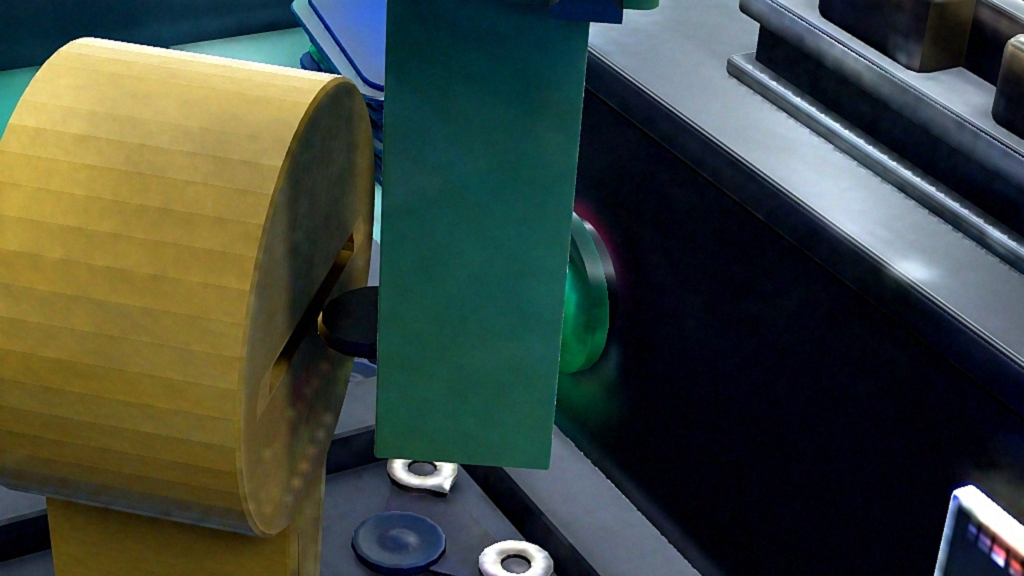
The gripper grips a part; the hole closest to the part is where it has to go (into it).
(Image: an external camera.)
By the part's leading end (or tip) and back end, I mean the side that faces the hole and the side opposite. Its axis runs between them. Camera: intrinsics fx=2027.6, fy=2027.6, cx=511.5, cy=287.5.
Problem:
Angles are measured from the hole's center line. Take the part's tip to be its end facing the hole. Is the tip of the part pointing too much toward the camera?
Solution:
Yes
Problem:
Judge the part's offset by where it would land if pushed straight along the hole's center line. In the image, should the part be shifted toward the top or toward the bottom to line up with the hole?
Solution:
Toward the top
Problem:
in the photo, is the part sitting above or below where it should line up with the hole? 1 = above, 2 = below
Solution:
2
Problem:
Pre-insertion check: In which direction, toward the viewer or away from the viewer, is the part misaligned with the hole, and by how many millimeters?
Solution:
Toward the viewer, 2 mm
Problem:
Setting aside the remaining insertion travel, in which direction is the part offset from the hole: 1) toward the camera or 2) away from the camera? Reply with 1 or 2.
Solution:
1
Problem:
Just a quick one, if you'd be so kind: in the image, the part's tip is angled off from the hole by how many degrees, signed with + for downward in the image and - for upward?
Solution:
+6°
